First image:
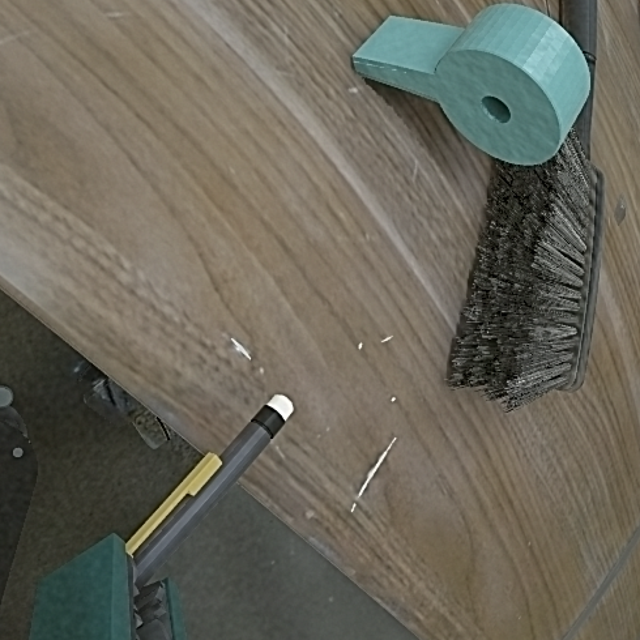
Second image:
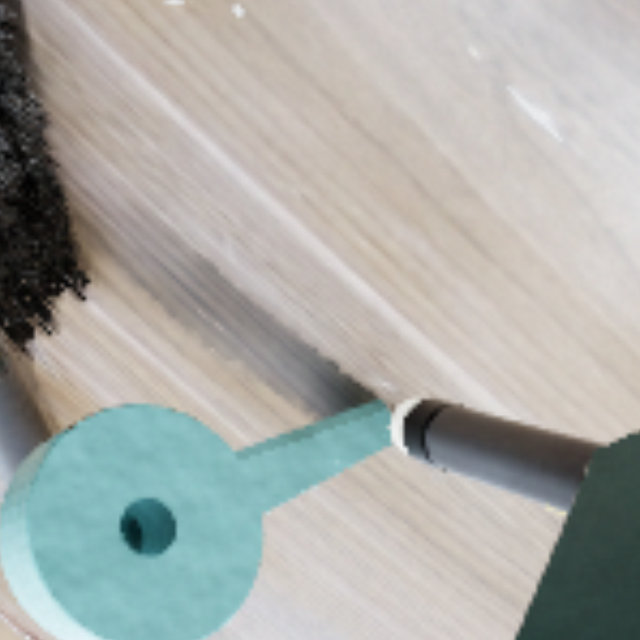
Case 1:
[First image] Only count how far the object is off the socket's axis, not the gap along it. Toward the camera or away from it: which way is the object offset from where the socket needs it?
Away

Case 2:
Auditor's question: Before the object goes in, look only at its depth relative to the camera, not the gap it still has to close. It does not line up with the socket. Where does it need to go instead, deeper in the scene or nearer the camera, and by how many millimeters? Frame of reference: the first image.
Nearer the camera, 2 mm

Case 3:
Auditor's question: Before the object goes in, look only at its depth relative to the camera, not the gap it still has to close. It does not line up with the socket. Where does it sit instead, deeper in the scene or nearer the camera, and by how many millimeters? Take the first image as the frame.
Deeper in the scene, 2 mm

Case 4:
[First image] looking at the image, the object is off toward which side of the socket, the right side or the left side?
the right side

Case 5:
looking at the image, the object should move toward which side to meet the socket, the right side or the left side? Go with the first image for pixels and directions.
the left side

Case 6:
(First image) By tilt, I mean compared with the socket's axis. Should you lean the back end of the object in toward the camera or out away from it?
away

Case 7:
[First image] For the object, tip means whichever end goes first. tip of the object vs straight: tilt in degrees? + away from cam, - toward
+16°

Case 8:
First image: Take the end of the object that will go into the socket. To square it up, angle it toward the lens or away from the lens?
Toward the lens
